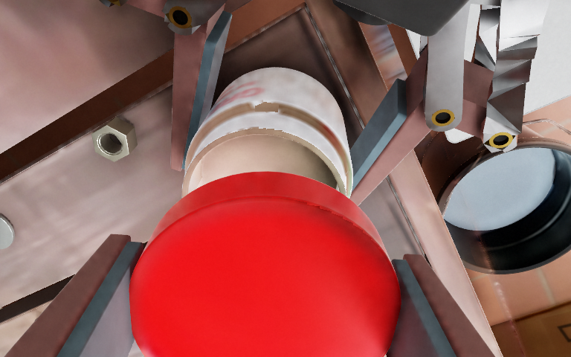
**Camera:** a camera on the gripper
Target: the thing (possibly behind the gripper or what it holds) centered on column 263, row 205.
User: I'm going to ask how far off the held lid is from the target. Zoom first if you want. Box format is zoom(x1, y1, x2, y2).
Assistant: zoom(90, 7, 440, 357)
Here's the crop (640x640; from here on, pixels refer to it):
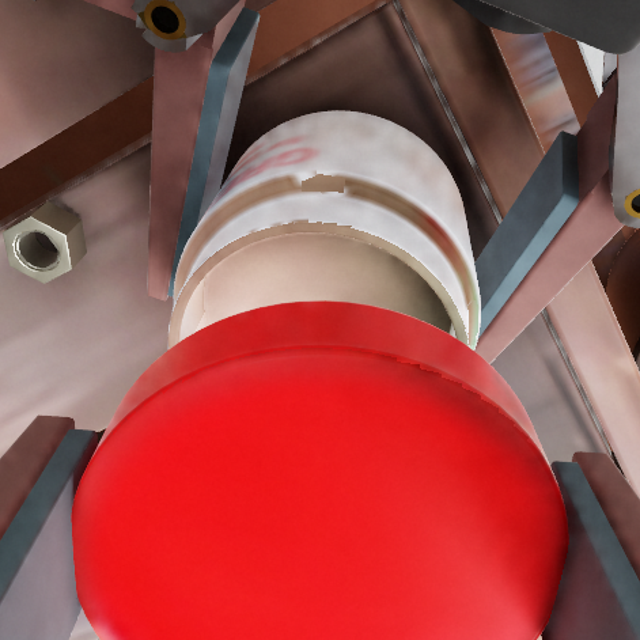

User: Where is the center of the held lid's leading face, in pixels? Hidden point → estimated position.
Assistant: x=323, y=501

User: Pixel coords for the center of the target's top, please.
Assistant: x=317, y=363

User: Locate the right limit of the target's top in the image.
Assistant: x=467, y=386

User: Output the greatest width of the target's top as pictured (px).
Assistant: 304 px

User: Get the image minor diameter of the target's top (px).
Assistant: 255 px

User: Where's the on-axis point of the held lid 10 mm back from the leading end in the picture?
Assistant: x=321, y=556

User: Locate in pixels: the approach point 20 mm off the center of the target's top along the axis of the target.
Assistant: x=303, y=439

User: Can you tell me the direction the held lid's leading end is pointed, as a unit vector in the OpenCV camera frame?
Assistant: [-0.02, -0.41, 0.91]

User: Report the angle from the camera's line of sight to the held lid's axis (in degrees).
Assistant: 38°

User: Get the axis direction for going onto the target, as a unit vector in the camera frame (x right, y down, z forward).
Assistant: [0.05, -0.49, 0.87]

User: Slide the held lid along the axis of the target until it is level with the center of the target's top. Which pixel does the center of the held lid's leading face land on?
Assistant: x=342, y=356

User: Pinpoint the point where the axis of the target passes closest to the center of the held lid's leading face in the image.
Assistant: x=291, y=508

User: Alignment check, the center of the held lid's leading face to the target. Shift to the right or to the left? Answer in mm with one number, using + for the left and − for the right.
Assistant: 4

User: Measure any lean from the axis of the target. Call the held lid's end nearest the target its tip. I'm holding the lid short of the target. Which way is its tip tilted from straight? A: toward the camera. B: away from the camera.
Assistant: B

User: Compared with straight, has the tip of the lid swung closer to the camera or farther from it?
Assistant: farther

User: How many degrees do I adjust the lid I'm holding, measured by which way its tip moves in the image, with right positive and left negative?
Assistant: 3°

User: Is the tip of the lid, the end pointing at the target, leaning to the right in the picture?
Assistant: No

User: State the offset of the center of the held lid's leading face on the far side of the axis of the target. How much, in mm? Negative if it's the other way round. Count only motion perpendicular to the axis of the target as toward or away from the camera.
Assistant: -2

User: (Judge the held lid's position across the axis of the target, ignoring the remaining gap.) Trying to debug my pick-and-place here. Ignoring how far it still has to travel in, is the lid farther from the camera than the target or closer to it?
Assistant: Closer
